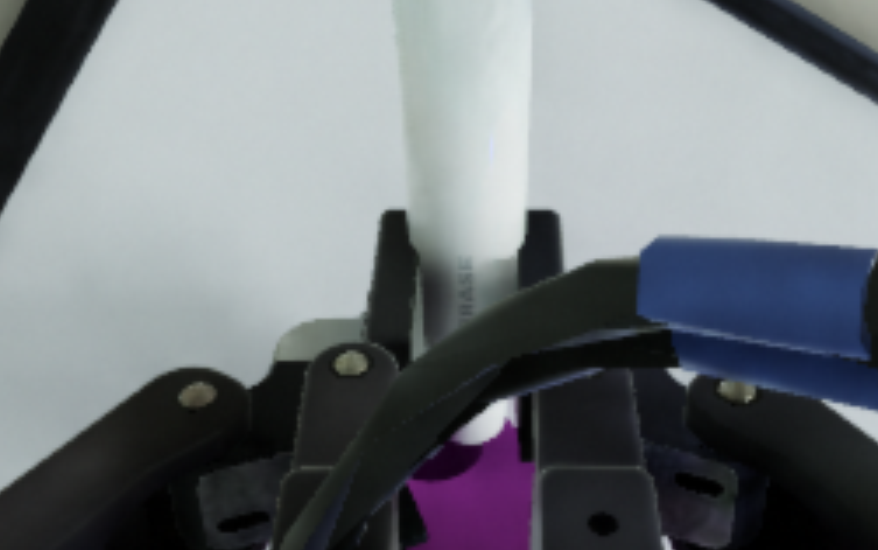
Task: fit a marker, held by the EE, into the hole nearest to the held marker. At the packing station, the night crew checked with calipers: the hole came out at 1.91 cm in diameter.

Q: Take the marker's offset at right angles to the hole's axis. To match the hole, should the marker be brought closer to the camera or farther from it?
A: Closer

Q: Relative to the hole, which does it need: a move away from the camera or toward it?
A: toward

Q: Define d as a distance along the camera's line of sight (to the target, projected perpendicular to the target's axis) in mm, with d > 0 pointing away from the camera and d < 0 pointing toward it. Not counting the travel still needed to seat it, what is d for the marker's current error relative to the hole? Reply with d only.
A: 4.1

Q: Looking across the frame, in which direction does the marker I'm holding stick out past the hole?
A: To the right.

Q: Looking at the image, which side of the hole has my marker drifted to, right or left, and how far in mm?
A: Right, 7.4 mm

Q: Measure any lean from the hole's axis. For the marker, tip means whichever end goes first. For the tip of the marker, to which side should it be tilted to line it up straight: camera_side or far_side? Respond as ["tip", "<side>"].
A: ["tip", "camera_side"]

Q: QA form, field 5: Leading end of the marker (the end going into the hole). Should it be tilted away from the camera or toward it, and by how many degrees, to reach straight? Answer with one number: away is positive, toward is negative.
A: -16°
